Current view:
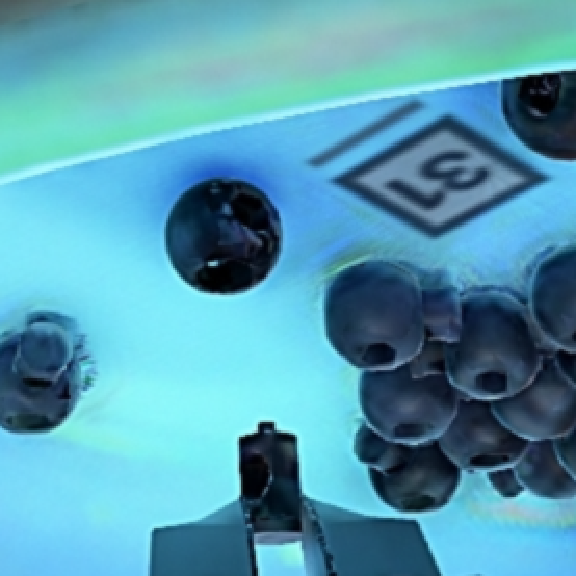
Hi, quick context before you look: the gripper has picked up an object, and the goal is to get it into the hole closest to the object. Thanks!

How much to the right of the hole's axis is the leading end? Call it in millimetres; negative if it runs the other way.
+4.6
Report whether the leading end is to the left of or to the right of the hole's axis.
Right
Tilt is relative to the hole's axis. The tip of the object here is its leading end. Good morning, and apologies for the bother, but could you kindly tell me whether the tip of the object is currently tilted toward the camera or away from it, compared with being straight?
Toward
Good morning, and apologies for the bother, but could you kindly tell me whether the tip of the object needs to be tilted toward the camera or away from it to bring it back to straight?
Away
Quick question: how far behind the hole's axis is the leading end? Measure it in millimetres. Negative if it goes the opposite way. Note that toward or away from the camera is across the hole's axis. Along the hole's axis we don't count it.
-3.7
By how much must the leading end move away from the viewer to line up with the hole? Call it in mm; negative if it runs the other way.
+3.7
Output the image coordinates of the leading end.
[266, 423]
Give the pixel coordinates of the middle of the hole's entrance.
[225, 276]
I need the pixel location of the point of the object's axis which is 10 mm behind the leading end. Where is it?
[271, 497]
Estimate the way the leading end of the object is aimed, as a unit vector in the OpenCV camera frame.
[-0.03, -0.87, 0.49]
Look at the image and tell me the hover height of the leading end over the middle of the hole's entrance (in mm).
25.9
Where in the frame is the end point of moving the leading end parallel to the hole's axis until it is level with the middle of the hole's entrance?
[255, 261]
